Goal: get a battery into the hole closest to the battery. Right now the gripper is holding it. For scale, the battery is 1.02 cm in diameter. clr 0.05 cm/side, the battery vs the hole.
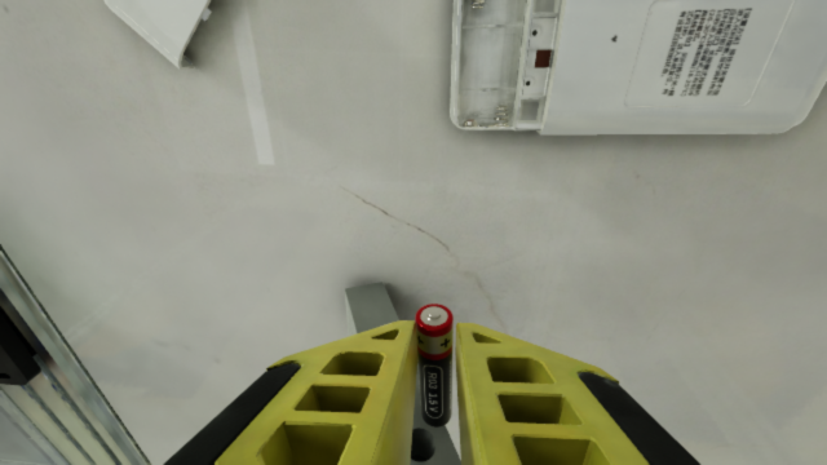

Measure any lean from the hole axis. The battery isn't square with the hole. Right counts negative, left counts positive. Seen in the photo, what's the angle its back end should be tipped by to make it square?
-5°
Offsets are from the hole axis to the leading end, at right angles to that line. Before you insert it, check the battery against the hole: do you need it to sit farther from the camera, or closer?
Closer
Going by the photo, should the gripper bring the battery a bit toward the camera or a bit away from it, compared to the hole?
A bit toward the camera, 2.6 mm.
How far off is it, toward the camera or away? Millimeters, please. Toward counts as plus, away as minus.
-2.6 mm
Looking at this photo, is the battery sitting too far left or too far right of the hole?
It's sitting too far right.
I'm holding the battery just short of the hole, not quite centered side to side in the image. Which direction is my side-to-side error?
Rightward.
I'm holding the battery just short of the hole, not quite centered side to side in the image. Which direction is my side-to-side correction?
Leftward.
